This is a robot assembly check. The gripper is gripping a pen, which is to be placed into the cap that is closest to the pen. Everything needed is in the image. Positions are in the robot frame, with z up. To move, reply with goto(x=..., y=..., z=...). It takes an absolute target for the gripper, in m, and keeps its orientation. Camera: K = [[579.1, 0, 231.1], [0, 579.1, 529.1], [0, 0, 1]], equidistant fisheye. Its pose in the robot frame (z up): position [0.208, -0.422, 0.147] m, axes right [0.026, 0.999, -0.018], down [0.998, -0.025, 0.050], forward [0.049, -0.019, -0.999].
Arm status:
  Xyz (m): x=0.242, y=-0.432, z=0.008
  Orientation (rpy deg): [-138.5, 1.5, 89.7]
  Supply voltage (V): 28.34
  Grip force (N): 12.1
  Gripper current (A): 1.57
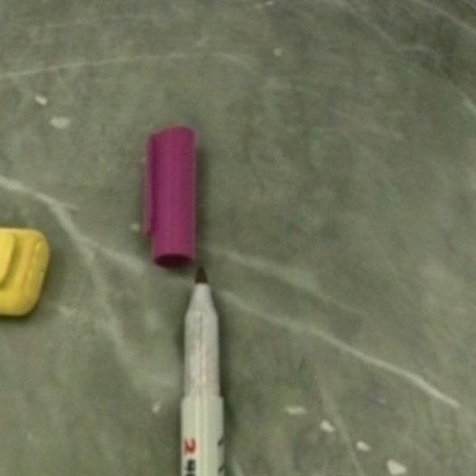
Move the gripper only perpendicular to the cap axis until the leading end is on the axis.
goto(x=0.242, y=-0.439, z=0.008)
